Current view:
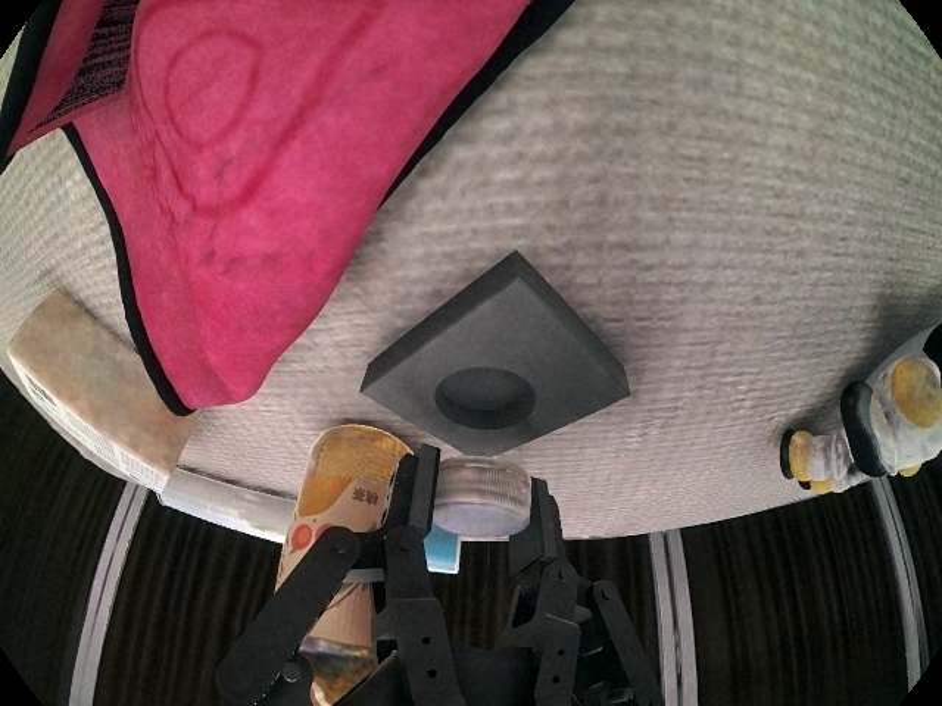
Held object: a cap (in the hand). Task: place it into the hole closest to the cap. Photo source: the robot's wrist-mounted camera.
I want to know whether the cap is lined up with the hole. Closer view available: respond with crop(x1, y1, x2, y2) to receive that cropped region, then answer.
crop(370, 350, 590, 570)
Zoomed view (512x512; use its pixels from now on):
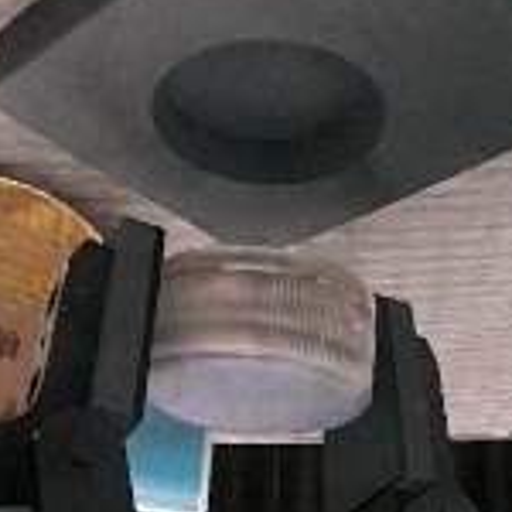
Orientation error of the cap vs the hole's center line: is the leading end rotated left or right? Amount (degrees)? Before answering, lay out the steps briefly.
Leading end at x=255, y=302
10 mm back along its center line: x=250, y=356
If it were straight, that would be at x=252, y=357
The difference has a component of 1.4 px left
At about 6.19 px/mm, that's 1.4 / 6.19 = 0.2 mm
Its rear end leans asin(0.2 / 10) = 1° that way, so its leading end points right
Answer: right, 1°
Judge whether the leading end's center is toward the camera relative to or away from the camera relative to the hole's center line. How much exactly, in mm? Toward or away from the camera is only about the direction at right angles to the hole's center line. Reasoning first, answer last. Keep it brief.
Leading end at x=255, y=302, hole at x=268, y=119
Gap along the axis ≈ 27.8 mm
Pushed straight in, it lands at x=263, y=168
Its miss has a component of 48.3 px away from the camera
Scale that way ≈ 3.27 px/mm
Offset = 48.3 / 3.27 = 14.8 mm
Answer: away, 14.8 mm
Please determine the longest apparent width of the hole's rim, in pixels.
236 px
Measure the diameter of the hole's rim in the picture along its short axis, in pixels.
145 px
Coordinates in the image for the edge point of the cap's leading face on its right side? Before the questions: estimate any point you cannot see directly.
x=374, y=310
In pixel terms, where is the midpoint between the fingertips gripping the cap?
x=249, y=315
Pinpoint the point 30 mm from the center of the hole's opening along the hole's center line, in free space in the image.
x=259, y=274
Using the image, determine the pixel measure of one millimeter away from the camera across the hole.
3.5
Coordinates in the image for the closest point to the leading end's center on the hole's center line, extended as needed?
x=260, y=261
